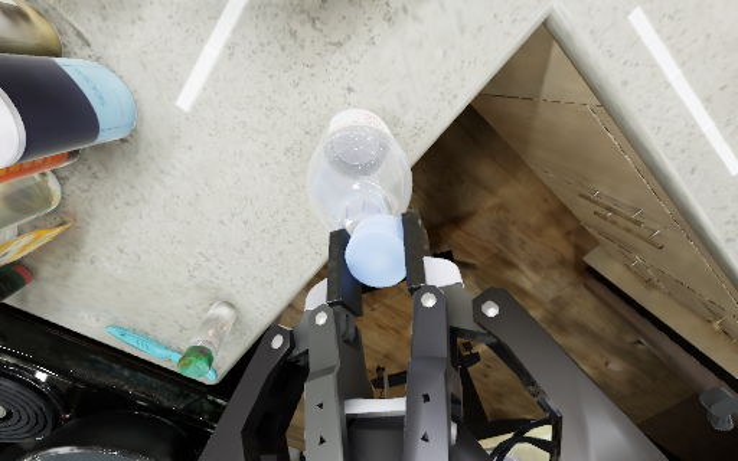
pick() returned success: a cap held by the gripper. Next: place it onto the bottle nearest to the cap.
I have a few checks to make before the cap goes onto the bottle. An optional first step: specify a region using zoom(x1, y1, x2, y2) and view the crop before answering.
zoom(290, 150, 450, 310)
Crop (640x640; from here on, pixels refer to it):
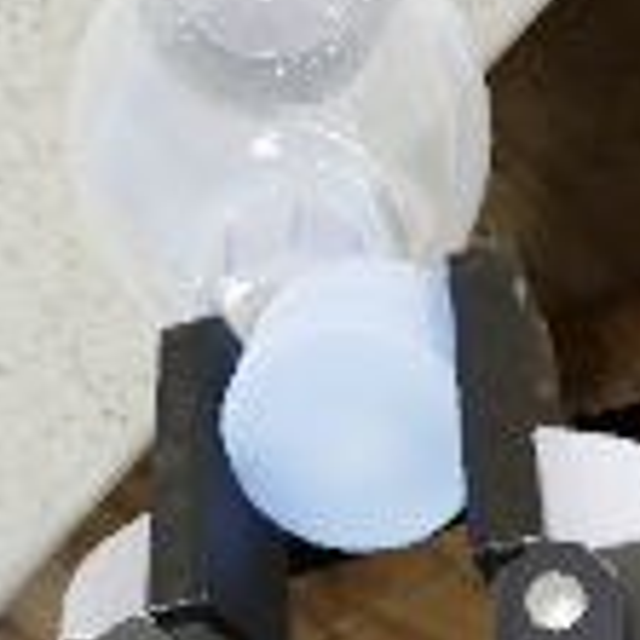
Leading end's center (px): (370, 368)
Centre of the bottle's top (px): (294, 328)
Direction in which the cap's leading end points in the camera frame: [0.16, -0.42, 0.90]
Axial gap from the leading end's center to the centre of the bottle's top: 7.6 mm
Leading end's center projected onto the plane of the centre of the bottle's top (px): (365, 339)
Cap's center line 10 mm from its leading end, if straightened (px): (378, 410)
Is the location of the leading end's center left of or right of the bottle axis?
Right
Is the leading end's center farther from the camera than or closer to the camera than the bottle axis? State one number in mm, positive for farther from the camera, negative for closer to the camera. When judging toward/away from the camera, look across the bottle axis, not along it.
2.9
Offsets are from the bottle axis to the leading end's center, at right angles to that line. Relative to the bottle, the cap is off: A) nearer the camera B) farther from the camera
B
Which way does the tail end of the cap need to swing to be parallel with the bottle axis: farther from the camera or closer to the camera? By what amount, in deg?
4° farther
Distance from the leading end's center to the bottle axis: 9.3 mm
